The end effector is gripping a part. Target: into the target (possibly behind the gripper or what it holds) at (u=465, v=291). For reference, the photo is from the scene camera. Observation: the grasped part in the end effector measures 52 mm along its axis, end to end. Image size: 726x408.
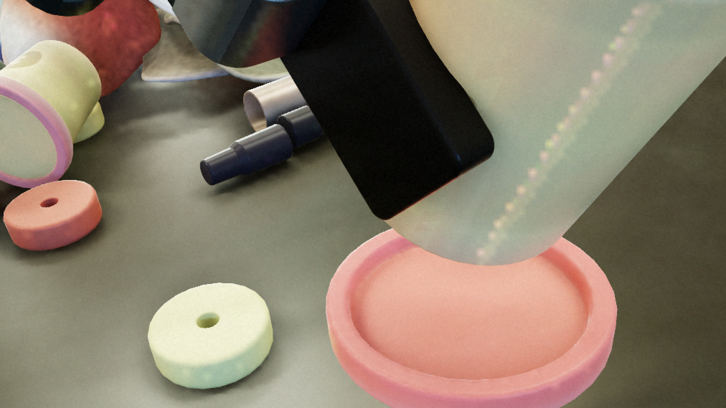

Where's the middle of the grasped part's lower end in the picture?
[465, 176]
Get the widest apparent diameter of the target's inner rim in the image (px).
246
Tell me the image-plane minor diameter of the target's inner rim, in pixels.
153
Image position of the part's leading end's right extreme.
[571, 197]
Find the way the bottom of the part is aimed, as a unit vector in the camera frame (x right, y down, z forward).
[-0.13, 0.57, 0.82]
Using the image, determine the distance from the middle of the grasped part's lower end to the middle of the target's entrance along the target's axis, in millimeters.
25.4
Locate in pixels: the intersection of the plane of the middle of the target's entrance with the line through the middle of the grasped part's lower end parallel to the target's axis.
[463, 290]
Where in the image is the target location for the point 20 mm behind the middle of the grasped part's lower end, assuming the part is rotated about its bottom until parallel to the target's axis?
[466, 65]
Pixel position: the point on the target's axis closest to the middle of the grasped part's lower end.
[466, 177]
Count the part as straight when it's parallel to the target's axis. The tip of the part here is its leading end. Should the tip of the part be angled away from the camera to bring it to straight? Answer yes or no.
no
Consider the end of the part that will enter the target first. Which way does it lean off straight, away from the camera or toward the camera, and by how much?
Away from the camera, 16°
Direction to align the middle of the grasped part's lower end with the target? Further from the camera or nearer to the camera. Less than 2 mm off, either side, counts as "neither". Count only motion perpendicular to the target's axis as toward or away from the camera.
neither
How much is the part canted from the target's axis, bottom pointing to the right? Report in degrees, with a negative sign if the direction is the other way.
-17
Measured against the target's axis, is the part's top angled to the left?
no
